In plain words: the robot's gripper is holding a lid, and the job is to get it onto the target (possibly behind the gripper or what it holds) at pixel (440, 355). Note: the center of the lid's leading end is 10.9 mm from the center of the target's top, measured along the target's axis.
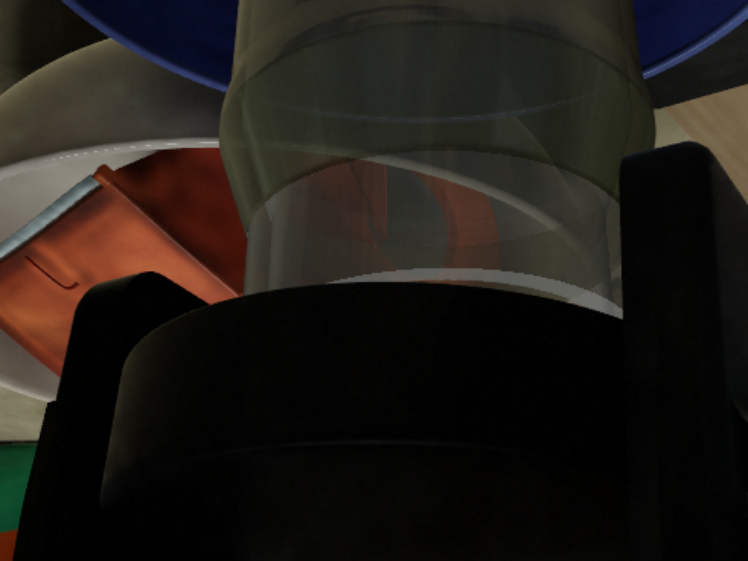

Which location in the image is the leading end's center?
[419, 404]
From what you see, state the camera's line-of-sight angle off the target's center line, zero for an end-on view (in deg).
68
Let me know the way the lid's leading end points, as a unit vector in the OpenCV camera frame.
[0.03, -0.83, 0.55]
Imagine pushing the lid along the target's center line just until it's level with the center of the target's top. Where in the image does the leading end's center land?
[419, 287]
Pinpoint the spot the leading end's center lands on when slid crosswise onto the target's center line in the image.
[442, 463]
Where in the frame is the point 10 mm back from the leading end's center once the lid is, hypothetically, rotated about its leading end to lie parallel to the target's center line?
[420, 524]
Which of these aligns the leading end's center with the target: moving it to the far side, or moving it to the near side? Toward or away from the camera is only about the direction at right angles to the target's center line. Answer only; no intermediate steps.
far side
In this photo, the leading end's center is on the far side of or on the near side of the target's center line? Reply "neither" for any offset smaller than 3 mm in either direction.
near side
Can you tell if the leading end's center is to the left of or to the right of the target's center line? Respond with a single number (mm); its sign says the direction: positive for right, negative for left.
-2.0
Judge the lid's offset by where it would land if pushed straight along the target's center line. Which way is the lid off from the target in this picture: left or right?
left
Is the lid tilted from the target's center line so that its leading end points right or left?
right
